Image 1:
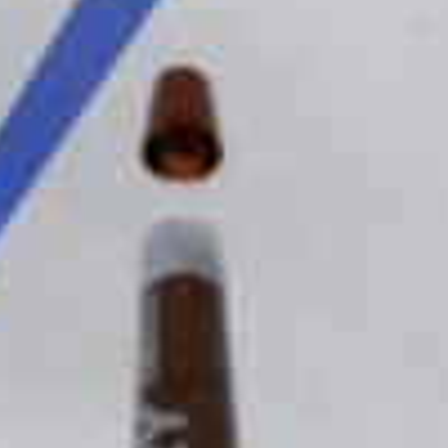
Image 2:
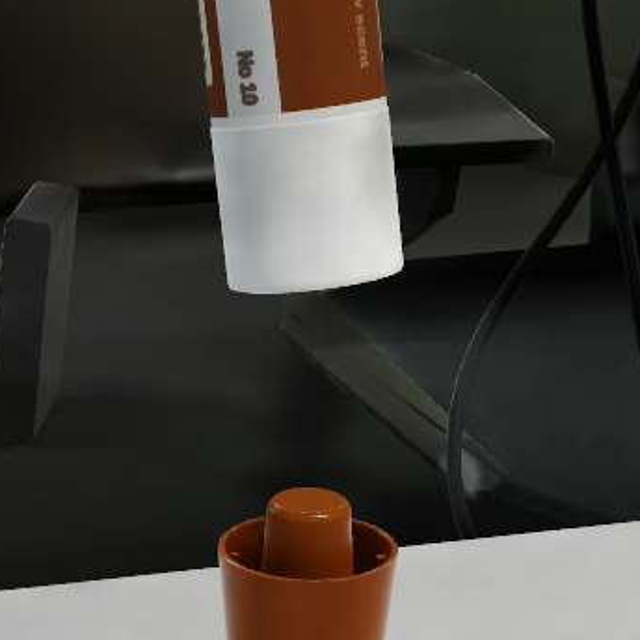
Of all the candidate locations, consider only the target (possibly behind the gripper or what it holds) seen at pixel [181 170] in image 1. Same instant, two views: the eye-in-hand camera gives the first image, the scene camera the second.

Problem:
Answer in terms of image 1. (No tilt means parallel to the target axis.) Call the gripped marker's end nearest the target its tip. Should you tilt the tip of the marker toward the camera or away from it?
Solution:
toward

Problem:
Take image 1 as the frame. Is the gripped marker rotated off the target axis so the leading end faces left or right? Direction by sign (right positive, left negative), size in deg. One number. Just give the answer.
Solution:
-1

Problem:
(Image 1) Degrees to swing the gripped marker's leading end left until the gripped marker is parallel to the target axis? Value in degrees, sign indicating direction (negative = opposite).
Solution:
-1

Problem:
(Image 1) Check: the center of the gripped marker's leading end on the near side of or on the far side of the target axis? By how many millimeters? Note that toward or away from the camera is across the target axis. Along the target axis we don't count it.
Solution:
near side, 0.1 mm

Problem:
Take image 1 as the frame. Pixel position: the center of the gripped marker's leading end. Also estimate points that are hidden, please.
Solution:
[182, 251]

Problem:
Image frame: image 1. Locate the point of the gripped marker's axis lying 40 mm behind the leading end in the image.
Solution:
[185, 397]

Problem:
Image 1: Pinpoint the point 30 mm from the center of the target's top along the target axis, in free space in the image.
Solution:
[181, 274]

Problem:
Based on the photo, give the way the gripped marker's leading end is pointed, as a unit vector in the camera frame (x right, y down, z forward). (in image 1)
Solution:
[-0.05, -0.60, 0.80]

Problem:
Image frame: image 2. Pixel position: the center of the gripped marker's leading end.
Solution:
[315, 278]

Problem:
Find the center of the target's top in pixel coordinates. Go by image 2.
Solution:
[309, 500]

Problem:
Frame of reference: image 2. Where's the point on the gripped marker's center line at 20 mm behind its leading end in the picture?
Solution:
[294, 78]

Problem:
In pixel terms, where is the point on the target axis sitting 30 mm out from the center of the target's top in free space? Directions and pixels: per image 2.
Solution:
[316, 221]

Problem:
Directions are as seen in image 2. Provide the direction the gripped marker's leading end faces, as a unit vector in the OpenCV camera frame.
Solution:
[0.13, 0.96, 0.23]

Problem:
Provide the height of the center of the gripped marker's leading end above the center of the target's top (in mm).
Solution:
24.1 mm

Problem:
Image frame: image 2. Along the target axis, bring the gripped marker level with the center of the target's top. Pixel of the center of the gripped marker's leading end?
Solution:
[309, 499]

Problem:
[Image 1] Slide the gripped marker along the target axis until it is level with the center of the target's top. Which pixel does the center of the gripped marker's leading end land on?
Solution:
[182, 169]

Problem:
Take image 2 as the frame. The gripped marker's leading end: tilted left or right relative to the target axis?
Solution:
right

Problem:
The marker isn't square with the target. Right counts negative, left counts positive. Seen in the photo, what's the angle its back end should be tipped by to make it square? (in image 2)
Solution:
-7°
